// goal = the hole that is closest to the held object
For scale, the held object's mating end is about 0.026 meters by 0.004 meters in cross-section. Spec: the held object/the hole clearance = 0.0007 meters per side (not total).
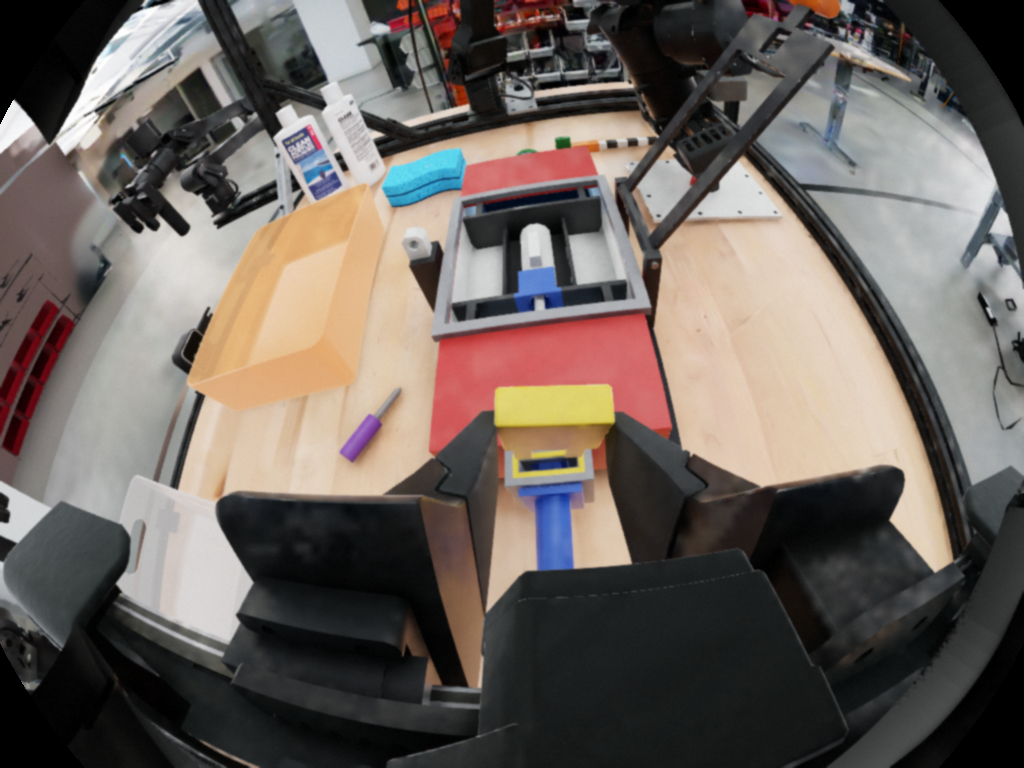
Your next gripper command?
Swing the held object's rear end 5.1 deg left and 11.0 deg away from the camera, pivoting on its bottom. Move the held object 1.1 mm left and 7.9 mm away from the camera. Then guide it straight in.
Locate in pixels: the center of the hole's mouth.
[548, 463]
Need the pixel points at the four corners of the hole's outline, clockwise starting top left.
[518, 459], [577, 453], [578, 467], [518, 472]
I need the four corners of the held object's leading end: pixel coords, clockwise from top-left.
[517, 452], [578, 451], [579, 457], [517, 459]
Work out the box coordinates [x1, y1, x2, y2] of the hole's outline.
[518, 453, 578, 472]
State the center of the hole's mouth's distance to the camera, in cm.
18.8 cm
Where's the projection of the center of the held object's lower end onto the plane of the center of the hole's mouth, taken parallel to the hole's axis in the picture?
[555, 477]
